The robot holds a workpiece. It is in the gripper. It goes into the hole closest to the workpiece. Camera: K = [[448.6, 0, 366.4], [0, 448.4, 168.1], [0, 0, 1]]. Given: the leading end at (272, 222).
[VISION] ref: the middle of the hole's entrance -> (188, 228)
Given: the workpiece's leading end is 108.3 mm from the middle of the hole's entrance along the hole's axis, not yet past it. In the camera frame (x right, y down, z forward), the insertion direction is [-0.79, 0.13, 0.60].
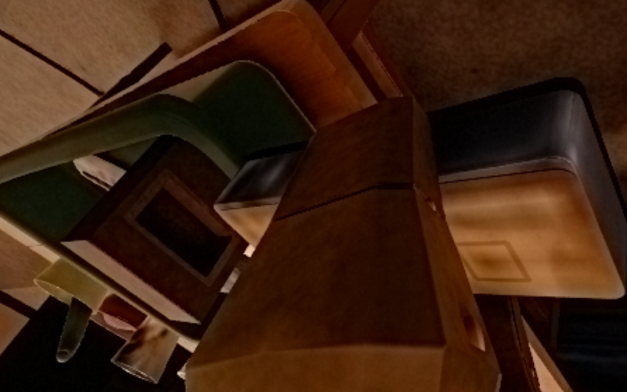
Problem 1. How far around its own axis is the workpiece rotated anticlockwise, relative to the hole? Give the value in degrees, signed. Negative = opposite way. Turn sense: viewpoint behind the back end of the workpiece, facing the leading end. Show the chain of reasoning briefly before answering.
Across its leading end, its midline runs from (254, 250) to (288, 196)
Matched to the hole, that would run from (254, 250) to (288, 195)
So it's rolled about 0°
Answer: 0

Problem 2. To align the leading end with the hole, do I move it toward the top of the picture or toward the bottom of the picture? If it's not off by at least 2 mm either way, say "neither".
neither

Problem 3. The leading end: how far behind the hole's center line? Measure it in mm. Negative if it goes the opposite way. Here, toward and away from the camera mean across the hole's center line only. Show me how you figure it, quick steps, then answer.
Leading end at (272, 222), hole at (188, 228)
Gap along the axis ≈ 108.3 mm
Pushed straight in, it lands at (149, 232)
Its miss has a component of 39.5 px toward the viewer
Scale that way ≈ 1.6 px/mm
Offset = 39.5 / 1.6 = 24.7 mm
Answer: -24.7

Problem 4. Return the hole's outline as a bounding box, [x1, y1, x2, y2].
[134, 177, 233, 278]

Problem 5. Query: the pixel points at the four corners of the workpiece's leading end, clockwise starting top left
(250, 153), (322, 232), (294, 287), (209, 208)

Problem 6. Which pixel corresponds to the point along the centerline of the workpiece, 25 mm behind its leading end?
(312, 218)

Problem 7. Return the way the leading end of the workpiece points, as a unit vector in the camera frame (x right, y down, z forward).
[-0.77, 0.13, 0.62]

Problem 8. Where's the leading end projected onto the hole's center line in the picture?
(312, 217)

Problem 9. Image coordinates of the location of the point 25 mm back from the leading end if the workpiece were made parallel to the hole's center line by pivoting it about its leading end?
(313, 218)
